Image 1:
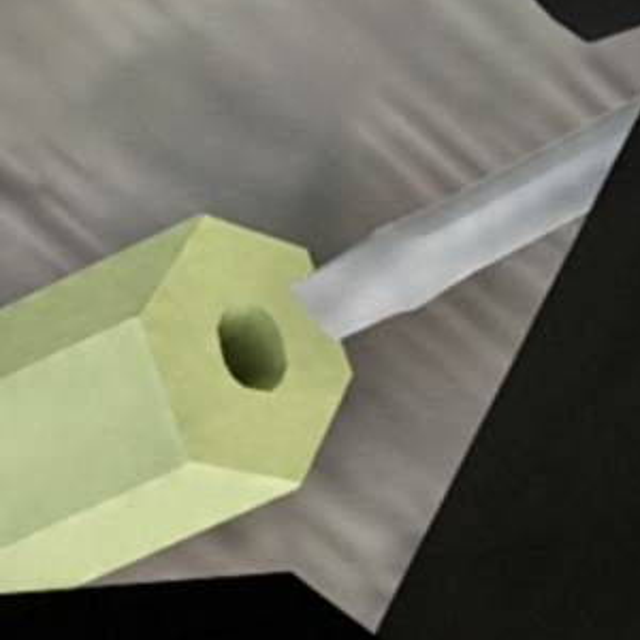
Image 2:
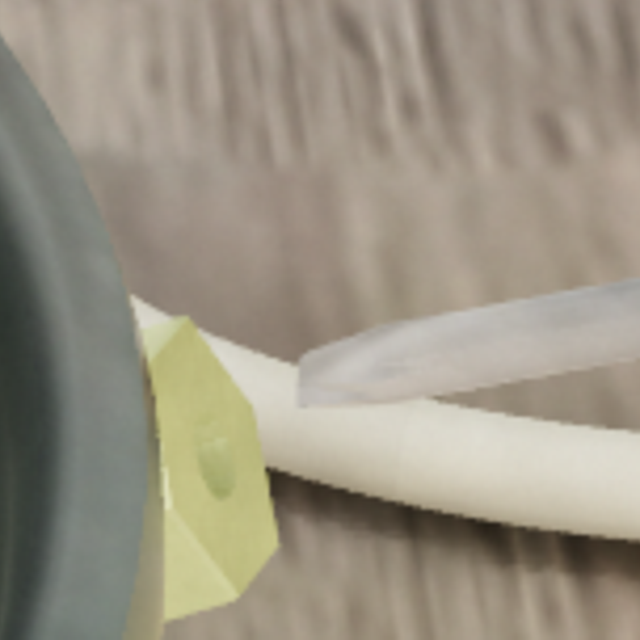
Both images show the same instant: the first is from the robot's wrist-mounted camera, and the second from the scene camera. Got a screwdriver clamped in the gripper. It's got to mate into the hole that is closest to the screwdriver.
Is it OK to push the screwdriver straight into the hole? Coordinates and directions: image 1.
No. Tilt the screwdriver's rear end 3.2° toward the bottom of the picture and 7.0° toward the viewer, pivoting on its leading end. Move the screwdriver 3 mm away from the viewer. Then push it straight in.

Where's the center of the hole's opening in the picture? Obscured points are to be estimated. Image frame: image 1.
(252, 347)

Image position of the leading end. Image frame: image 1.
(312, 313)

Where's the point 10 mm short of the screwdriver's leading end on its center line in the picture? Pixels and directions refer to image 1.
(432, 250)

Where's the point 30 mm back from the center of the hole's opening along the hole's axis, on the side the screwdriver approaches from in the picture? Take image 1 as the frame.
(587, 193)

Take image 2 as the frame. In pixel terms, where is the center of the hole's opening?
(213, 456)

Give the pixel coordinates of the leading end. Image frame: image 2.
(299, 381)

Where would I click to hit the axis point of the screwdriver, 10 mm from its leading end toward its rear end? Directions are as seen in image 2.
(428, 357)

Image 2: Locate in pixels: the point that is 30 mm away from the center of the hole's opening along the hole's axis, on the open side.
(581, 346)

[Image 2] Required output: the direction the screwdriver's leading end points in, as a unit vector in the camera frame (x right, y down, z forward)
[-0.95, 0.20, 0.25]

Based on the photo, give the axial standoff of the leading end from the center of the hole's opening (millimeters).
8

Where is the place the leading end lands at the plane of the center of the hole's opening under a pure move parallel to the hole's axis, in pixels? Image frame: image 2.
(198, 411)

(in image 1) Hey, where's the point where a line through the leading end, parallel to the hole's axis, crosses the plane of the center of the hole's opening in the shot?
(219, 356)

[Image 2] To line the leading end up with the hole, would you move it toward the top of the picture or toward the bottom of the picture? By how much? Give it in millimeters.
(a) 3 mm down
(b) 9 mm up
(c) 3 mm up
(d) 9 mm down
a

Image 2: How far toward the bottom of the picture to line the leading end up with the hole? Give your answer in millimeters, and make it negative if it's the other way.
3
